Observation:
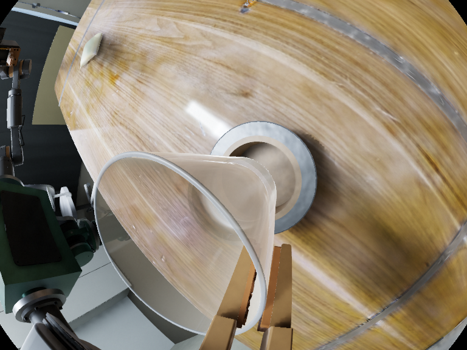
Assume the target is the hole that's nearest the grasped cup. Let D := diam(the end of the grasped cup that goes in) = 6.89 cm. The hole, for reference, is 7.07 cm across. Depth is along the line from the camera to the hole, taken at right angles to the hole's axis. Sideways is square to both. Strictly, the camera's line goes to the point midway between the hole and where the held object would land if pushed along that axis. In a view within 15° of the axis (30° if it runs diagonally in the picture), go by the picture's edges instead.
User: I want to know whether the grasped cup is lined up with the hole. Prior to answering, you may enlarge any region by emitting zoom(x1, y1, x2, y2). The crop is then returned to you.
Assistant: zoom(100, 60, 330, 290)
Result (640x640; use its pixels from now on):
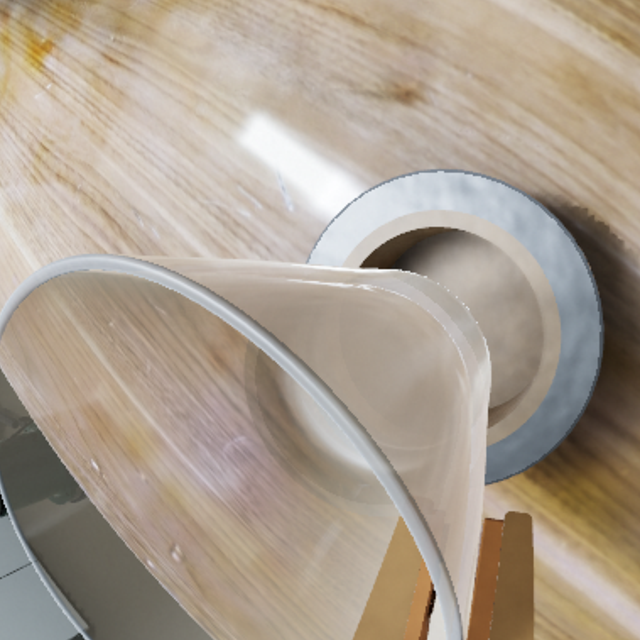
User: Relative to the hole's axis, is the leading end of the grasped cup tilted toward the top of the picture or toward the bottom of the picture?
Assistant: Up
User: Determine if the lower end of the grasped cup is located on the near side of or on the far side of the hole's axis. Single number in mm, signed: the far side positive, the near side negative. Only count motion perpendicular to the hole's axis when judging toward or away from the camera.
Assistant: 10.4
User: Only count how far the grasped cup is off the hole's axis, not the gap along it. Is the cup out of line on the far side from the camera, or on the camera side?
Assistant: On the far side from the camera, 10.4 mm.
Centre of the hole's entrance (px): [435, 335]
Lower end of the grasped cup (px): [396, 365]
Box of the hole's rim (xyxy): [339, 226, 543, 437]
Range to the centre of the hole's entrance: 17.5 cm
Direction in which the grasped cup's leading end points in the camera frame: [0.38, -0.22, 0.90]
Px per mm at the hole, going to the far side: 2.9
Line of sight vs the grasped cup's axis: 26.9°
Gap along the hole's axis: 15.6 mm
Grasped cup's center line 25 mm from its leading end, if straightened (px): [363, 383]
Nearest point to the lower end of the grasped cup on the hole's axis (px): [420, 342]
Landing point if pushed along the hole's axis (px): [413, 356]
